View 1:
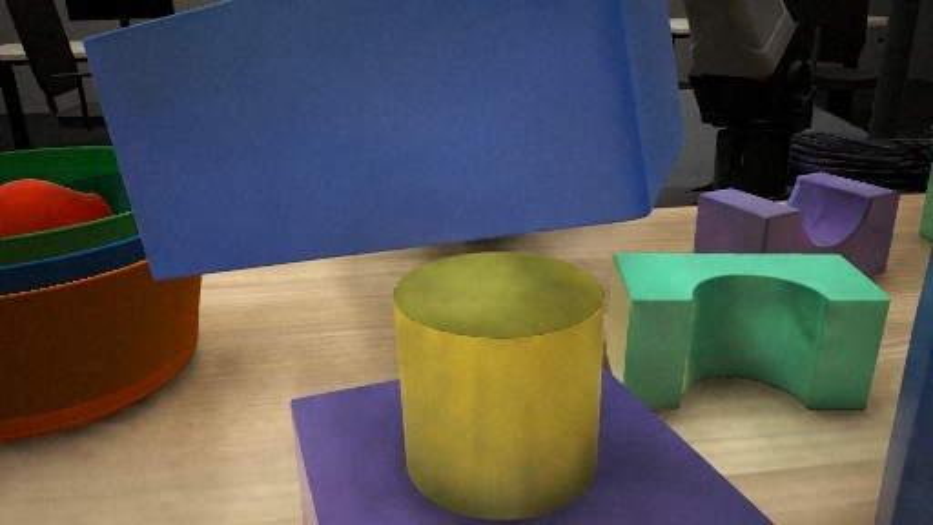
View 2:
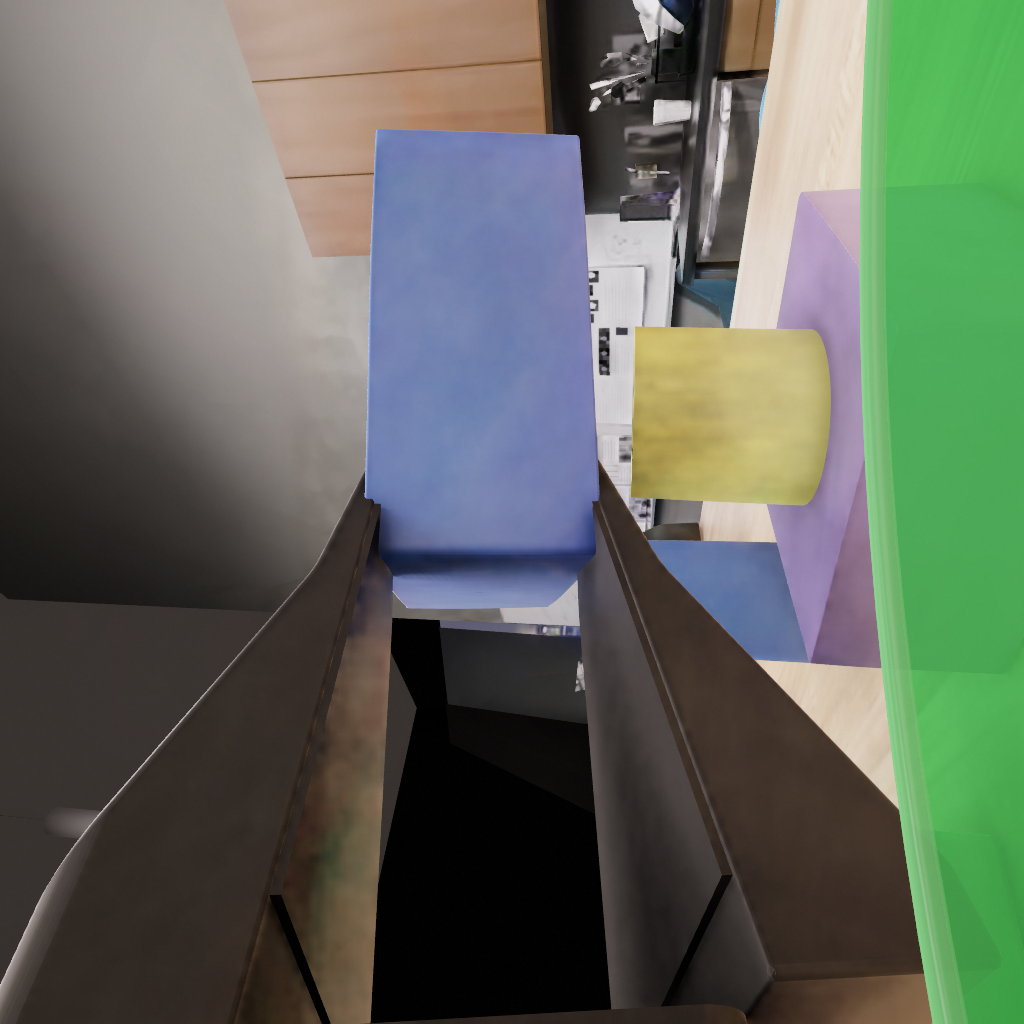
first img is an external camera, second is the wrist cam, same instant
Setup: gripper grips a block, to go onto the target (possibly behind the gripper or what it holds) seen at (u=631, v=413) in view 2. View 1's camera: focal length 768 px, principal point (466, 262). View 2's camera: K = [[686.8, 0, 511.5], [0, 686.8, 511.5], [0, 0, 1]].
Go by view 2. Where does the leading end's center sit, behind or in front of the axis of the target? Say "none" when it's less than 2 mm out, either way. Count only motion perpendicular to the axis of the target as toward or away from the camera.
In front

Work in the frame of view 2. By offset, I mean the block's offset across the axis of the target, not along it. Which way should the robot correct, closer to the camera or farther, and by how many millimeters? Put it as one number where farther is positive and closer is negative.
+9.0 mm

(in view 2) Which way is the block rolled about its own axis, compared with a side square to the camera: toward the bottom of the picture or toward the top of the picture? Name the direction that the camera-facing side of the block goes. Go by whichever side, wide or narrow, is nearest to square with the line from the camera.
Up

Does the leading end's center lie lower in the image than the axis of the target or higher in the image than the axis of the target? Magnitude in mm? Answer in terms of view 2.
Higher, 0.1 mm

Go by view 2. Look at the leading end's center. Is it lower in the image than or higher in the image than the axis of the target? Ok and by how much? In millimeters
Higher, 0.1 mm

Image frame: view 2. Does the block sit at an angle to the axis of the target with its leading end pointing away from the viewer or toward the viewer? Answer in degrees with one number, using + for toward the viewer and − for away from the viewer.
-13
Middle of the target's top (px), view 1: (498, 288)
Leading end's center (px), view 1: (459, 200)
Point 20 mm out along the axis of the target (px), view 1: (498, 181)
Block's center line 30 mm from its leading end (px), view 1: (425, 30)
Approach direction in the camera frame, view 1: [0.02, 0.93, 0.36]
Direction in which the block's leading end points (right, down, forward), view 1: [0.19, 0.96, 0.22]
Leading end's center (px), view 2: (562, 413)
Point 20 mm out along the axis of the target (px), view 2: (544, 413)
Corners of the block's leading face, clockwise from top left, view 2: (580, 128), (606, 555), (549, 610), (538, 337)
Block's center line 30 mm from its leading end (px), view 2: (423, 413)
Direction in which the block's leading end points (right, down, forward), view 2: [1.00, -0.01, 0.07]
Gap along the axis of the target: 15.1 mm
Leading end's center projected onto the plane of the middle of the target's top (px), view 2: (632, 412)
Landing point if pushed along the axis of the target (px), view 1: (460, 277)

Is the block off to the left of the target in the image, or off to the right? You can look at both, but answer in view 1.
It's off to the left.

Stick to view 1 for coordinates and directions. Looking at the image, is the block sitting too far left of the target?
Yes

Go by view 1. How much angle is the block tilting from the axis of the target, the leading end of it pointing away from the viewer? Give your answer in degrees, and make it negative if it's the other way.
-8

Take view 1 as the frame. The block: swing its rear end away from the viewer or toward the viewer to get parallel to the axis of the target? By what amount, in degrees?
Toward, 8°
